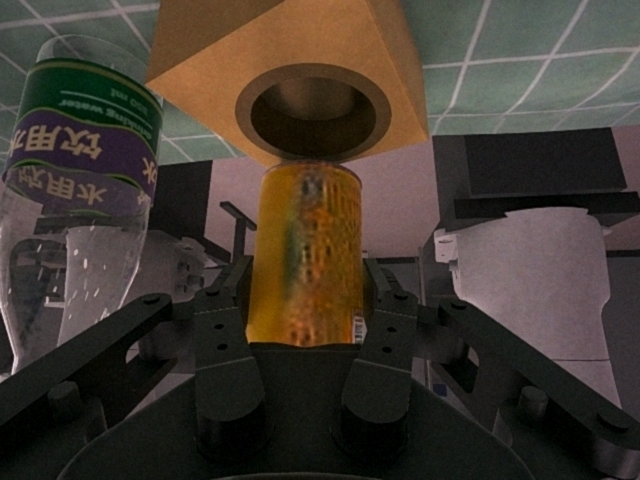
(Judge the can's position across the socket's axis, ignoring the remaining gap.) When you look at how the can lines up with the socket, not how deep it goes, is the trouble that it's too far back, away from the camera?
Yes
